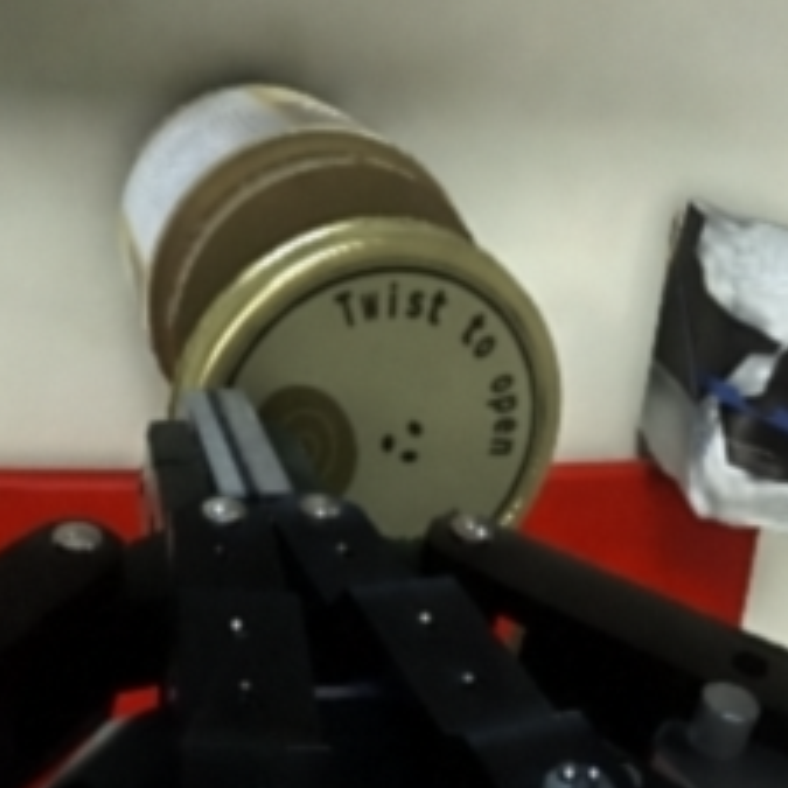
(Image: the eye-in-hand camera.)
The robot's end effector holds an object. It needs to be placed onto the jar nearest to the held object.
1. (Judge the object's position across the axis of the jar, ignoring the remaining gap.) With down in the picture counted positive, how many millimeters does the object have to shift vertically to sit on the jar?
-7.0 mm

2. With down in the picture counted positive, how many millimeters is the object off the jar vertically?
7.0 mm

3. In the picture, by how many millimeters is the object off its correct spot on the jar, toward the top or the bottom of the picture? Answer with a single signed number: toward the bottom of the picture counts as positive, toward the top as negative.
+7.0 mm

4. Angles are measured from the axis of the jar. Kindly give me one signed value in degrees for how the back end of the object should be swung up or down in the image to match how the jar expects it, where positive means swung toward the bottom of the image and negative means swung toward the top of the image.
+5°

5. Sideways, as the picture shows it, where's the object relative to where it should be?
Too far left
